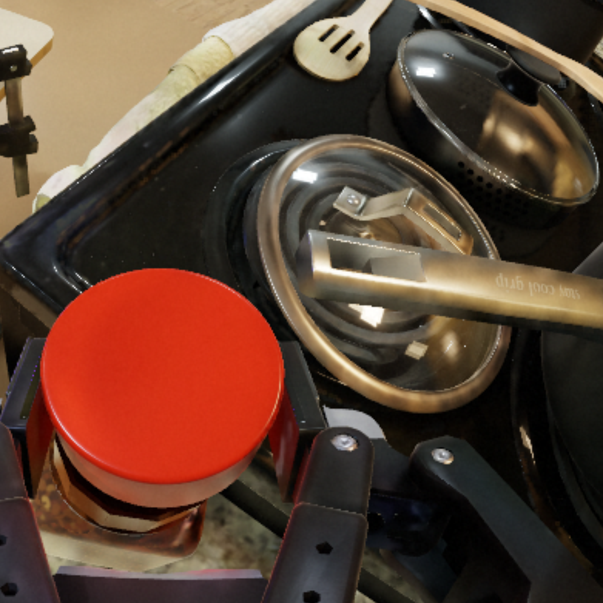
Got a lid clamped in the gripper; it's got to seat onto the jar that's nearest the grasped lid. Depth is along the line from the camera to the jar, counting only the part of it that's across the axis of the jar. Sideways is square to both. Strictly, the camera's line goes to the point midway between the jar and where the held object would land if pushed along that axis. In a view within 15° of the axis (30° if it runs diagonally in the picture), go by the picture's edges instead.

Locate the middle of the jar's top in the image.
(146, 433)

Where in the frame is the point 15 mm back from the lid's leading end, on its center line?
(161, 388)

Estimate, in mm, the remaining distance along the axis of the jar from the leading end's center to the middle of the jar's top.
6.5 mm

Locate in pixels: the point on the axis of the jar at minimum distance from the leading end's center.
(150, 426)

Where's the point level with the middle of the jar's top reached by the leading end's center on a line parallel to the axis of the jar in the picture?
(156, 417)

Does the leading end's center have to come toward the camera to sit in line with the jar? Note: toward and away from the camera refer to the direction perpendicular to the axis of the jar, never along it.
Yes

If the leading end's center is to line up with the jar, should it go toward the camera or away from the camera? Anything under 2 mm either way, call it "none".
Toward

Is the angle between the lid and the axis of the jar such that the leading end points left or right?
Right
